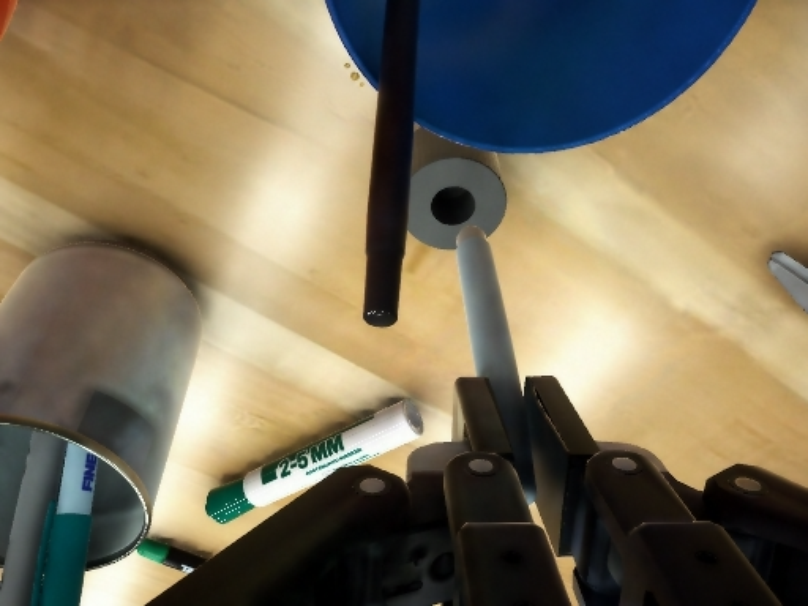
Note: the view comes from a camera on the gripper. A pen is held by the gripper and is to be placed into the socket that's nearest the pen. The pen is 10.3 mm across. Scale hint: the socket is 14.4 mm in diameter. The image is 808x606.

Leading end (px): [468, 224]
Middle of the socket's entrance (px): [453, 206]
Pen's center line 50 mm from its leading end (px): [488, 330]
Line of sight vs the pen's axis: 33°
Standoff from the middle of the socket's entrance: 15.7 mm
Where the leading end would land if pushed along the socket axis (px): [464, 198]
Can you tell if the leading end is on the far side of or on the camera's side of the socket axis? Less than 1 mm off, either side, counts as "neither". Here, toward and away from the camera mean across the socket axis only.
Camera's side
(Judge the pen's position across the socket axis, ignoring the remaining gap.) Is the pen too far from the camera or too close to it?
Too close to the camera, by 2.2 mm.
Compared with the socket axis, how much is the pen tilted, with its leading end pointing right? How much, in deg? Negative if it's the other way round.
-1
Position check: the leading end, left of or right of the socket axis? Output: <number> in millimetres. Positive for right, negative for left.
+3.9
